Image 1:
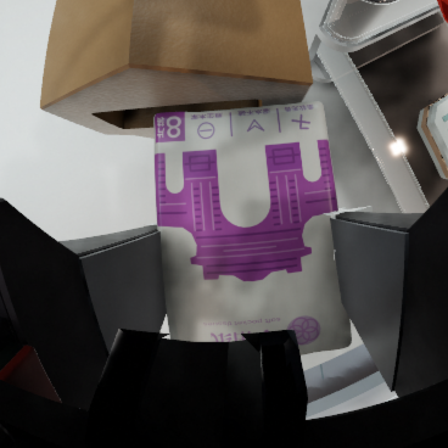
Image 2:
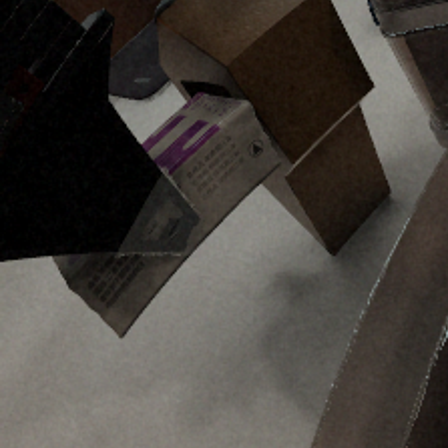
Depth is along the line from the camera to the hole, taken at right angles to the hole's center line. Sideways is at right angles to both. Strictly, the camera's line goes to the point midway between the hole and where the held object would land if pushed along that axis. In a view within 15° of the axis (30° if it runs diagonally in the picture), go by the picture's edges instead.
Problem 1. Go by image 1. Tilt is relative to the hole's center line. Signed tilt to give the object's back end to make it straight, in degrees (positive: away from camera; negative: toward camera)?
+6°
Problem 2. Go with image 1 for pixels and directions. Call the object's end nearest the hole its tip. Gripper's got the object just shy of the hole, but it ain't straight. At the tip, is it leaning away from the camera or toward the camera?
Away
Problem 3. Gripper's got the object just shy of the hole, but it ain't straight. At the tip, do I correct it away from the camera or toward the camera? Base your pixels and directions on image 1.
Toward
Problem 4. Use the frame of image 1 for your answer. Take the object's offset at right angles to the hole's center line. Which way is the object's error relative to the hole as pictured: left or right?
Right
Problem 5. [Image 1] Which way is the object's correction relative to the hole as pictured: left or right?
Left
